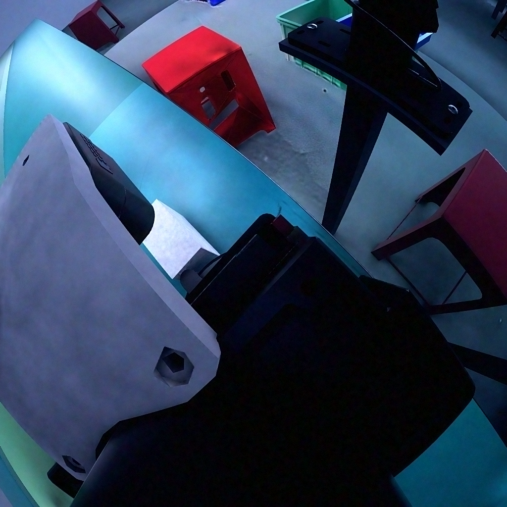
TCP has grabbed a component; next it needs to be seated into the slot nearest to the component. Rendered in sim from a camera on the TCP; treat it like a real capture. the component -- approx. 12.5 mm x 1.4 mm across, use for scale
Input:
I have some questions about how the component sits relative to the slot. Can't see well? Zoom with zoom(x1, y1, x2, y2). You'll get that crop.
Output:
zoom(140, 220, 240, 320)
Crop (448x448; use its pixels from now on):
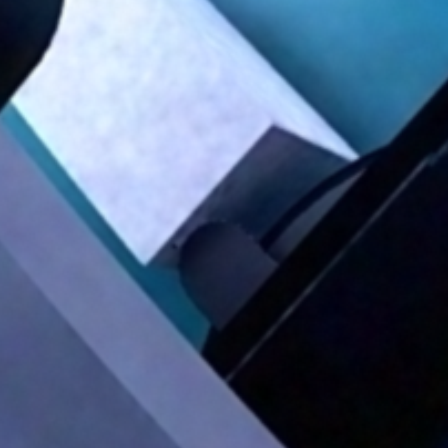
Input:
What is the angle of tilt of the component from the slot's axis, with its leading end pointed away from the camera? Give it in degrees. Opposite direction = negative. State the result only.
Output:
5
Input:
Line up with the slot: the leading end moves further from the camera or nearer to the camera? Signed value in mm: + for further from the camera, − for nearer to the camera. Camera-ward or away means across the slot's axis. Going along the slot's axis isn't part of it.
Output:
-1.1
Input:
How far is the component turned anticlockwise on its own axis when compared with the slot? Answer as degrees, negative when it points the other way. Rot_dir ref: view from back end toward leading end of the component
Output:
-3
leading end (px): (193, 234)
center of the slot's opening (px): (205, 213)
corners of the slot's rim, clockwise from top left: (233, 178), (239, 180), (178, 248), (171, 247)
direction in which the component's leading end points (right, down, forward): [-0.69, -0.64, 0.33]
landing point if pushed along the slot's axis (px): (190, 231)
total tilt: 5 degrees
